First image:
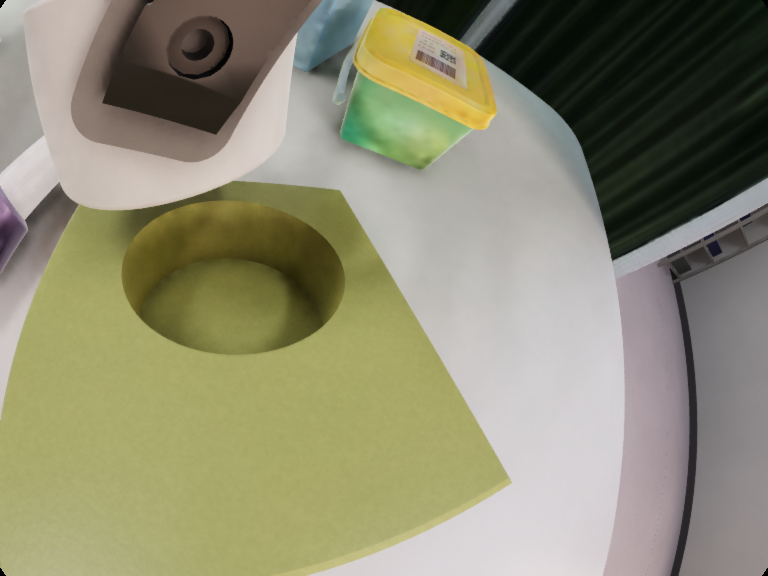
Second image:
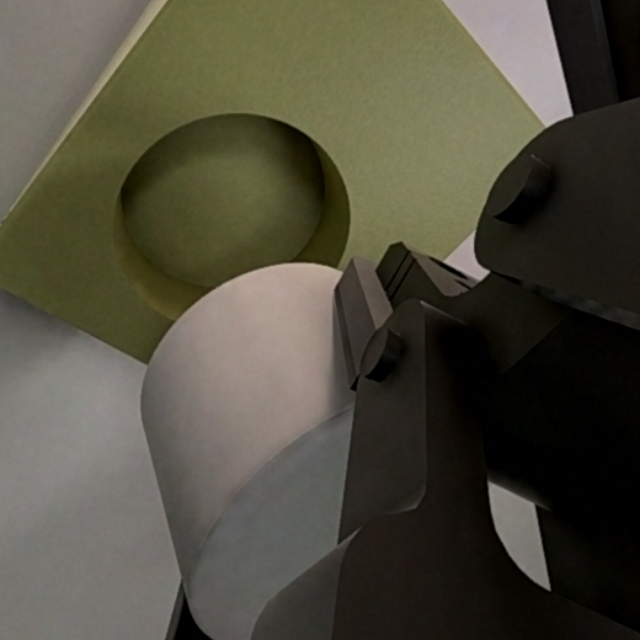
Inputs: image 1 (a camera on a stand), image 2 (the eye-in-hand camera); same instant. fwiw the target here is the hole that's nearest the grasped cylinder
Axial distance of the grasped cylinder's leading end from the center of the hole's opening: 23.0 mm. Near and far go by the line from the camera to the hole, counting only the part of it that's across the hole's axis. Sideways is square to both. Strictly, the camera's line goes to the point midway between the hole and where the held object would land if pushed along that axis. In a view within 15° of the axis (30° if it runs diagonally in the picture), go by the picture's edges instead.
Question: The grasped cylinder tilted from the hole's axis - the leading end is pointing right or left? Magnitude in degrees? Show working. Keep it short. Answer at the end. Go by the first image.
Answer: Leading end at (170,138)
10 mm back along its center line: (166,97)
If it were straight, that would be at (175,95)
The difference has a component of 7.8 px left
At about 4.36 px/mm, that's 7.8 / 4.36 = 1.8 mm
Its back end leans asin(1.8 / 10) = 10° that way, so its leading end points right
Answer: Right, 10°

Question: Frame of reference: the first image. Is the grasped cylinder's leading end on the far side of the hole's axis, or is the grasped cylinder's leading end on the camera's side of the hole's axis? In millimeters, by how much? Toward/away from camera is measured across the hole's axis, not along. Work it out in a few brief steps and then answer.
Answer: The first image: leading end at (170,138), hole at (234,258)
The second image: leading end at (269,374), hole at (236,232)
Let g be the gap along the axis, d the offset away from the first image's camera, and s the offset to the right in the first image
s ≈ -17.3 mm
In the first image it looks 25.8 mm out along the axis: 0.78 g + 0.62 d + 0.09 s = 25.8
In the second image it looks -1.8 mm across the axis (right is positive): -0.8 d - 0.59 s = -1.8
Solving: g = 23.1 mm, d = 15.0 mm
Answer: Far side, 15.0 mm

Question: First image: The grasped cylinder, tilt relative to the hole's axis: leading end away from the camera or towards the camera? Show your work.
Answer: Leading end at (170,138)
10 mm back along its center line: (166,97)
If it were straight, that would be at (175,95)
The difference has a component of 1.4 px towards the camera
At about 1.17 px/mm, that's 1.4 / 1.17 = 1.2 mm
Its back end leans asin(1.2 / 10) = 7° that way, so its leading end points away from the camera
Answer: Away

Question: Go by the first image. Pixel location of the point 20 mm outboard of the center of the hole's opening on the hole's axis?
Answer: (244,180)

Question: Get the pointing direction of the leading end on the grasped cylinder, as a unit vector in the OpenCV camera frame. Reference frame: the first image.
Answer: [-0.24, 0.62, 0.75]

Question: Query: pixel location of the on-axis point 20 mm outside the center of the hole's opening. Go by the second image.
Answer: (249,274)

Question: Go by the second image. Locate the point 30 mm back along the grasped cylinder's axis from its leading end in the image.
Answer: (340,491)

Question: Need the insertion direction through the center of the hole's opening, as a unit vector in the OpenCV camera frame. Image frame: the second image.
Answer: [-0.19, -0.42, 0.89]

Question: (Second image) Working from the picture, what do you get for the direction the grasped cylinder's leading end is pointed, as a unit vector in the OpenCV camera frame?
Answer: [-0.39, -0.42, 0.82]

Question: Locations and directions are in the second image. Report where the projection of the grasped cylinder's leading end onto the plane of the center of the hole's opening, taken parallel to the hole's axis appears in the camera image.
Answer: (253,314)

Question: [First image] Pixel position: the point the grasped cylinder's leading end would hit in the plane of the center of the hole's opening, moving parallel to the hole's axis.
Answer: (168,222)
